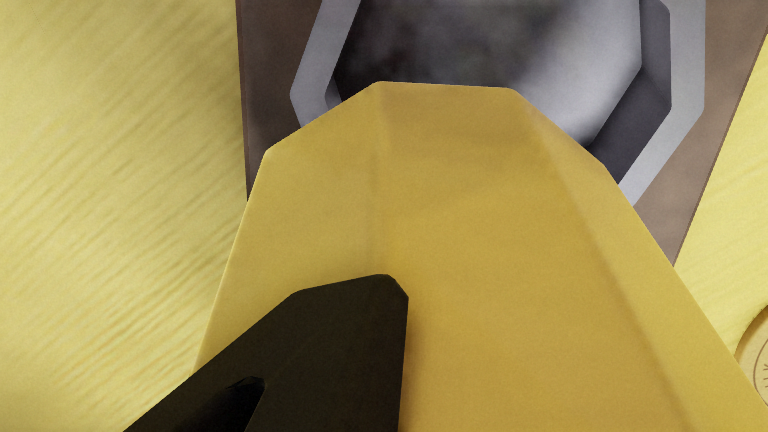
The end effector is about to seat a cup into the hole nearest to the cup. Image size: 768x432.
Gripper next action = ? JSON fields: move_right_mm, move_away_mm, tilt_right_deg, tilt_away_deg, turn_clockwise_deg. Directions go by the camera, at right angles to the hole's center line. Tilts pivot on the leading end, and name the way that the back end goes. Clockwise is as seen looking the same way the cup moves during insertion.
{"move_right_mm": 23.6, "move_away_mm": -12.0, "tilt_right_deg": -1, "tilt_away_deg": 9, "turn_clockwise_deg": 0}
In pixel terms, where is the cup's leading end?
[425, 257]
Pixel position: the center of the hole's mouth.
[500, 102]
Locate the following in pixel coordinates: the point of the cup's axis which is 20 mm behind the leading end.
[432, 313]
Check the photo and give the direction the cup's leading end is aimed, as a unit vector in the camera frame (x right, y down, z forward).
[-0.02, -0.49, 0.87]
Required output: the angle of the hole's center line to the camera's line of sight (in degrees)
31.0
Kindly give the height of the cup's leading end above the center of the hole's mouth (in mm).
34.6
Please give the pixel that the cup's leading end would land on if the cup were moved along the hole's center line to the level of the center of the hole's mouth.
[414, 165]
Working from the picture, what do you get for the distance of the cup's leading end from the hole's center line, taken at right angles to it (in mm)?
26.5
